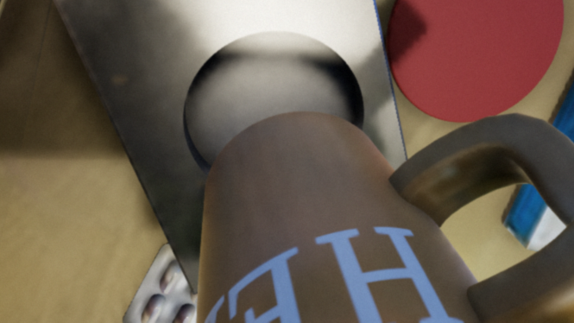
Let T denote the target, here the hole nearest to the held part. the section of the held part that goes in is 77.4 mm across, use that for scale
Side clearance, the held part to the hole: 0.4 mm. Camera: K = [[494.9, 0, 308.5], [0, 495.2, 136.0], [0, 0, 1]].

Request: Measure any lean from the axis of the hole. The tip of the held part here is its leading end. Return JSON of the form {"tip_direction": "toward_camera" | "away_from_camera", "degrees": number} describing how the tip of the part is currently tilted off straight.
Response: {"tip_direction": "toward_camera", "degrees": 10}

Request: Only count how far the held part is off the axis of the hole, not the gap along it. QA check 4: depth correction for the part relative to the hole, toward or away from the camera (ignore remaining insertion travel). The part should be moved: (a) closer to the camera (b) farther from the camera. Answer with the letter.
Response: a

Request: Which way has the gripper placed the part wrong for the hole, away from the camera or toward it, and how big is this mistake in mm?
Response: Away from the camera, 25.2 mm.
